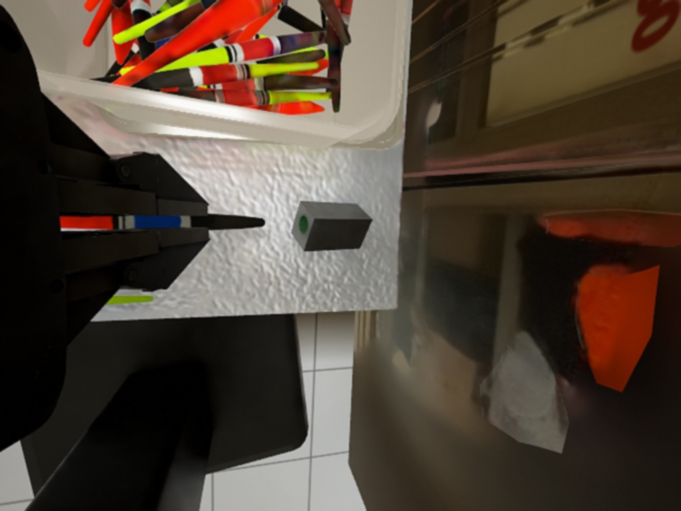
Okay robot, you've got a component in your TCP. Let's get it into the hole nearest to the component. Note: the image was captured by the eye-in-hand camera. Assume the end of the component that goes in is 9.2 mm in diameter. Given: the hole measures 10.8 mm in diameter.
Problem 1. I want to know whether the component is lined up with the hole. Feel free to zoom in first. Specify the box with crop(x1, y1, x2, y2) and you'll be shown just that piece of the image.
crop(200, 150, 350, 300)
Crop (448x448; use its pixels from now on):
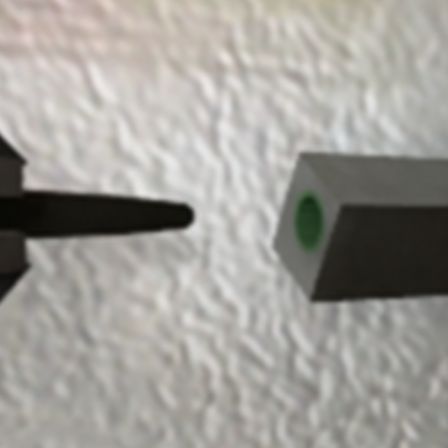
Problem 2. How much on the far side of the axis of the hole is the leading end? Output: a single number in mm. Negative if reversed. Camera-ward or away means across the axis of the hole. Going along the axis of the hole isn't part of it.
4.1
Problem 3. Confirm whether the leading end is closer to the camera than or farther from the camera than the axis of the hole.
farther
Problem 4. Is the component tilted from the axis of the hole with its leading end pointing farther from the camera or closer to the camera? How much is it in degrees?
4 degrees farther
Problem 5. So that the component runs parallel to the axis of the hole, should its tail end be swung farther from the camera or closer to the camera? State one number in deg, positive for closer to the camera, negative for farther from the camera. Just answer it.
-4
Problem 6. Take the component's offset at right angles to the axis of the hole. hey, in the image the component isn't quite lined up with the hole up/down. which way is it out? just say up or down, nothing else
up
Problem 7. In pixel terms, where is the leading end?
(191, 216)
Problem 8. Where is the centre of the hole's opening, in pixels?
(308, 221)
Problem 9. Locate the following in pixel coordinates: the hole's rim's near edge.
(321, 221)
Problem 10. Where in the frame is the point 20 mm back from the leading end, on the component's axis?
(92, 215)
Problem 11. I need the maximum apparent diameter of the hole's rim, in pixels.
51
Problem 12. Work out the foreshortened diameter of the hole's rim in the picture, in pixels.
25
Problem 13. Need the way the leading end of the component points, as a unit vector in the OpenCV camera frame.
[0.76, -0.06, 0.64]
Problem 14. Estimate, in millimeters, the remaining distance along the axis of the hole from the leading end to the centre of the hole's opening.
24.3 mm
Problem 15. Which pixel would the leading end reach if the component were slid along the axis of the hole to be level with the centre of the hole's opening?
(299, 216)
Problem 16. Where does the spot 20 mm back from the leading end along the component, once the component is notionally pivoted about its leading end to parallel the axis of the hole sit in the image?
(89, 215)
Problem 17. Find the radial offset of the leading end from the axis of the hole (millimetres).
4.2
